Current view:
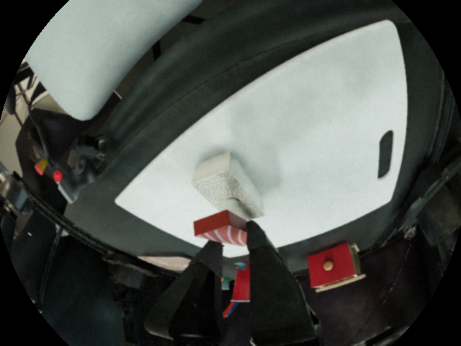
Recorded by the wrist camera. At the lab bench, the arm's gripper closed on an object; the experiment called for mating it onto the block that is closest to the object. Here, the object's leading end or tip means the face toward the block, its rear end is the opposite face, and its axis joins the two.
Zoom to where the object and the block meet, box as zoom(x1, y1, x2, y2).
zoom(170, 150, 300, 280)
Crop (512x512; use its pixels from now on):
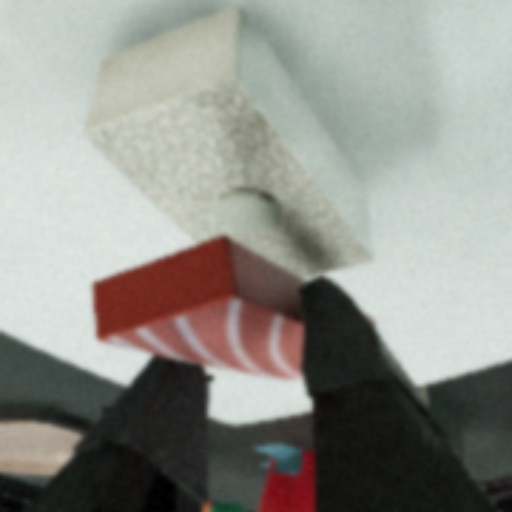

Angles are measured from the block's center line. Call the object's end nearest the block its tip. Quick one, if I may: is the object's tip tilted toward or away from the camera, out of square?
Toward

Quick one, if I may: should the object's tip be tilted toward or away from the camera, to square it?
Away

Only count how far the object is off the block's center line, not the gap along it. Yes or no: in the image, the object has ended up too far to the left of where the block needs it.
No

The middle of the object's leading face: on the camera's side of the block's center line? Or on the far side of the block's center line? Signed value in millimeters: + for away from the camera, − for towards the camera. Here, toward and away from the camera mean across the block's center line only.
0.4

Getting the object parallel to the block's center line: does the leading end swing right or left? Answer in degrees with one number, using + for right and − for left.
12

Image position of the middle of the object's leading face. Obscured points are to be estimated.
(262, 306)

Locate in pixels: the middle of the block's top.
(244, 214)

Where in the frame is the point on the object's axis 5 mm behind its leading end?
(267, 330)

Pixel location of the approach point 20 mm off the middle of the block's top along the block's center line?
(242, 298)

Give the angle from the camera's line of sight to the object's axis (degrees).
74

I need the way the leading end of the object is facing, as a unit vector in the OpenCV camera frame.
[-0.18, -0.79, 0.58]

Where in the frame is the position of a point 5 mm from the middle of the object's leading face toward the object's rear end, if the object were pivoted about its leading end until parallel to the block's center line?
(262, 329)

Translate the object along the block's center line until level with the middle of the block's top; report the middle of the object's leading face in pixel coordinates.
(262, 215)
